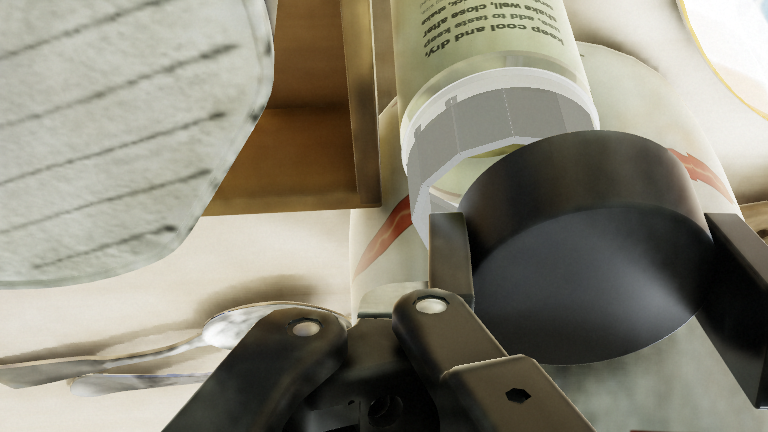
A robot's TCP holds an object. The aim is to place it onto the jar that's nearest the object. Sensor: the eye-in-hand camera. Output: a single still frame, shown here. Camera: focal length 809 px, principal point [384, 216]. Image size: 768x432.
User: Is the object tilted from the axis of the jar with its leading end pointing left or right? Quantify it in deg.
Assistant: 0 deg

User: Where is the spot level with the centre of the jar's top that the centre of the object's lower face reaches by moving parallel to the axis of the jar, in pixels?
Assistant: [564, 197]

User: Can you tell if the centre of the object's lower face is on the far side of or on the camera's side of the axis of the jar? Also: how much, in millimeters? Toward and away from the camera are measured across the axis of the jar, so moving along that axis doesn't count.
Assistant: 1 mm to the camera's side

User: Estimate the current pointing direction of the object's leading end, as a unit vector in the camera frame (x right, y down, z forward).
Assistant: [-0.02, -0.71, 0.70]

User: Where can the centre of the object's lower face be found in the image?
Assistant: [570, 221]

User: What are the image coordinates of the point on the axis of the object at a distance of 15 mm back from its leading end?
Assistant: [584, 275]

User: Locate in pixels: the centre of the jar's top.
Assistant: [513, 211]

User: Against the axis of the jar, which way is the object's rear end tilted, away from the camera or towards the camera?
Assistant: towards

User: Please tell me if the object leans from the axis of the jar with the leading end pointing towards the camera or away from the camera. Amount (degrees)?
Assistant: 3 deg away

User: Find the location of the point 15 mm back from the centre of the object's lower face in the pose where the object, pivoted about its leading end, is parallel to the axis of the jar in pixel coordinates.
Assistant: [584, 278]

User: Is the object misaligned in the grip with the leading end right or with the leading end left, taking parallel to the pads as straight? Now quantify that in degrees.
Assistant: 2 deg left
